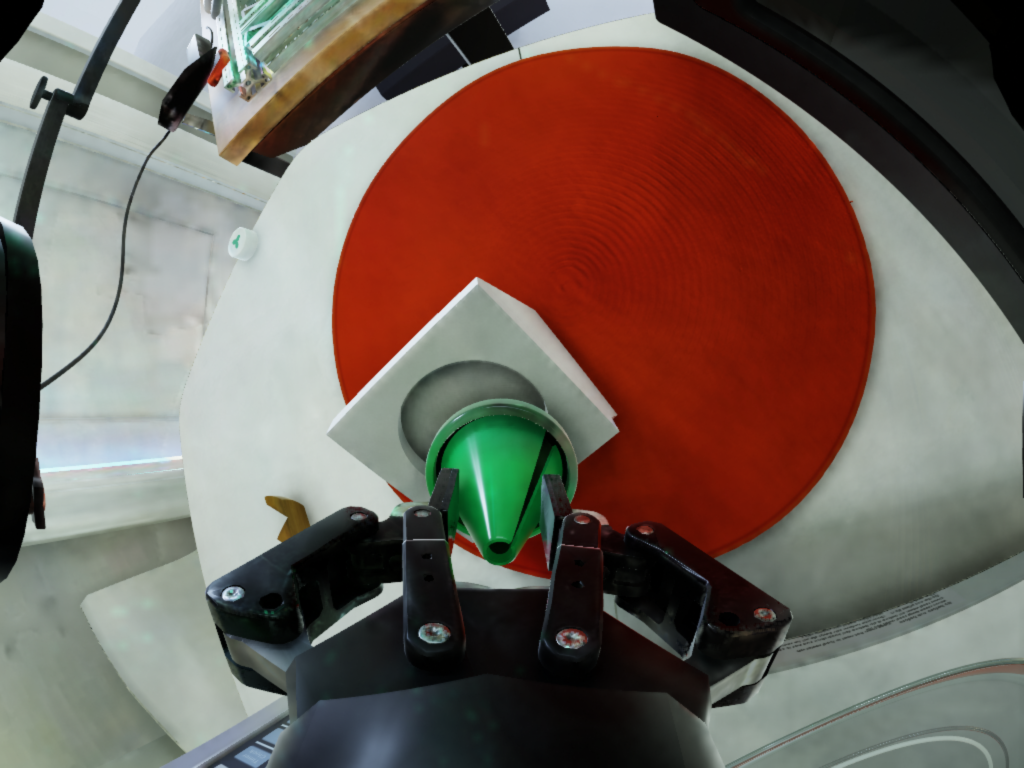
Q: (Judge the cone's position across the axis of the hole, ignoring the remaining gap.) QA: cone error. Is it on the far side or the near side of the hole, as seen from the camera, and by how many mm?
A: Far side, 17.6 mm
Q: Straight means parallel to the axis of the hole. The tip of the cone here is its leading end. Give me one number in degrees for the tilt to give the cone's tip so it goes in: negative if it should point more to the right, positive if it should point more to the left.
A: +4.4°
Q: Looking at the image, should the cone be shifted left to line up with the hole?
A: Yes
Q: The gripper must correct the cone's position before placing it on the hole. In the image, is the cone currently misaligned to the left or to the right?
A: To the right
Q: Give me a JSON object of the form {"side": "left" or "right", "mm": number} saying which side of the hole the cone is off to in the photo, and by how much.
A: {"side": "right", "mm": 11.3}
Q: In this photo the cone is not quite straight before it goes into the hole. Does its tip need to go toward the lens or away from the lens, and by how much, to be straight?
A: Toward the lens, 12.3°
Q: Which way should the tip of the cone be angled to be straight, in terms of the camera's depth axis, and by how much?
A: Toward the camera, 12.3°
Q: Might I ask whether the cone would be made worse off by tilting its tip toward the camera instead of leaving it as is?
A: No
